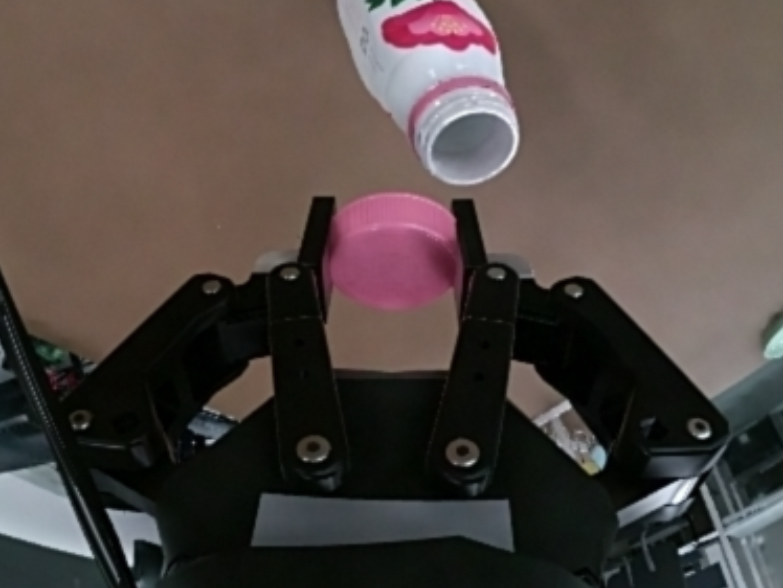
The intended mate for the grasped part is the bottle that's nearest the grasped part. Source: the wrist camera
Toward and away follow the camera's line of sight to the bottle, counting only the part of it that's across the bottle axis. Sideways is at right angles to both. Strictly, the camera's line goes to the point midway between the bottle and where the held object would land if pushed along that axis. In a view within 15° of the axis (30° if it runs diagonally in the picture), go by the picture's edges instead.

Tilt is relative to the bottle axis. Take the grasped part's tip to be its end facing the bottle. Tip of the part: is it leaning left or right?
Right.

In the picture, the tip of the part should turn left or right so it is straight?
left
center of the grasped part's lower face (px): (393, 241)
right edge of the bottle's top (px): (518, 132)

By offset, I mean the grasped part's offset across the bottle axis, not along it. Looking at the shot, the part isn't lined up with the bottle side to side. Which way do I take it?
Right
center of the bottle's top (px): (472, 148)
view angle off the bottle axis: 42 degrees
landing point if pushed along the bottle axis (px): (374, 167)
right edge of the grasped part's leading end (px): (460, 227)
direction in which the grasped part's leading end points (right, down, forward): [0.06, -0.70, 0.71]
